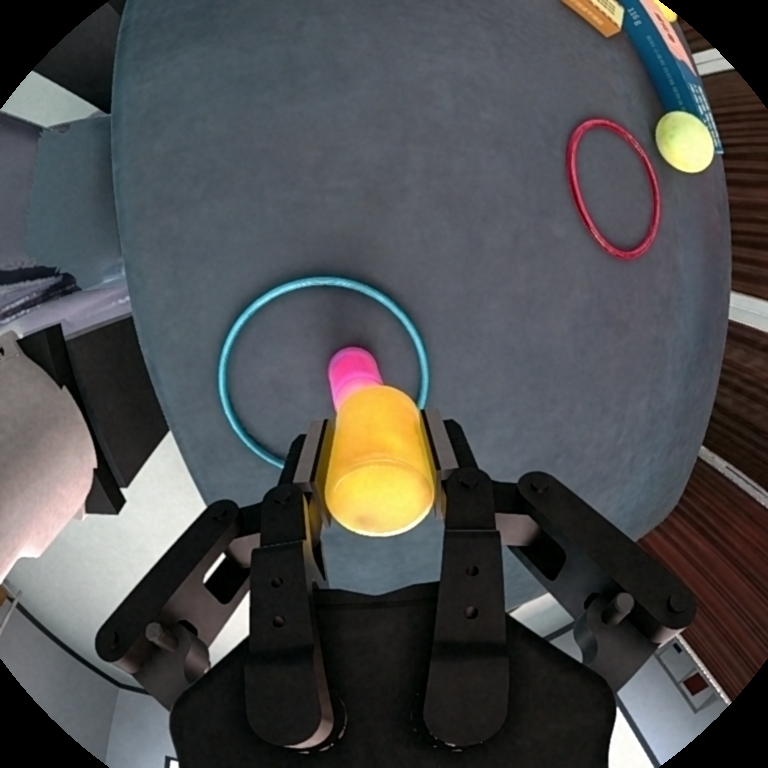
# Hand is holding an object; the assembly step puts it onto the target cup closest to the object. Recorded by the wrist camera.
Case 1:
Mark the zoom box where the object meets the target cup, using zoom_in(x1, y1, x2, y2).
zoom_in(280, 320, 500, 540)
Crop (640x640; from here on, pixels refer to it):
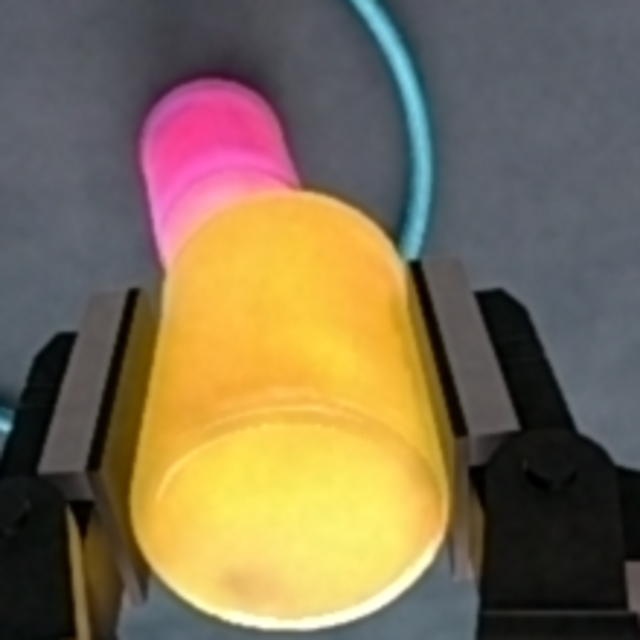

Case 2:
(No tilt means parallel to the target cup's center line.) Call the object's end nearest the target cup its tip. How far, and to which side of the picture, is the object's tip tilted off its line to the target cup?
9° to the right

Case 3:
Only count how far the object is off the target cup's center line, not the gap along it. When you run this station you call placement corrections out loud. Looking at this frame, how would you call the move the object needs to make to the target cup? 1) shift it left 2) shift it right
1

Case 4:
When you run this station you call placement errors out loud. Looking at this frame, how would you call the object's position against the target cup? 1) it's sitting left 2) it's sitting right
2
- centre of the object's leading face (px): (285, 304)
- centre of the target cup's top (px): (238, 243)
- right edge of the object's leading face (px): (404, 274)
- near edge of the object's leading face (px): (252, 194)
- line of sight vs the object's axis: 28°
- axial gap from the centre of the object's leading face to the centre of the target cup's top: 28.4 mm
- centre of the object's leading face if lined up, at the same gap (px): (259, 318)
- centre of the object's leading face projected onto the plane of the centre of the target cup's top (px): (259, 231)
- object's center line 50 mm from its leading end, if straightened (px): (361, 517)
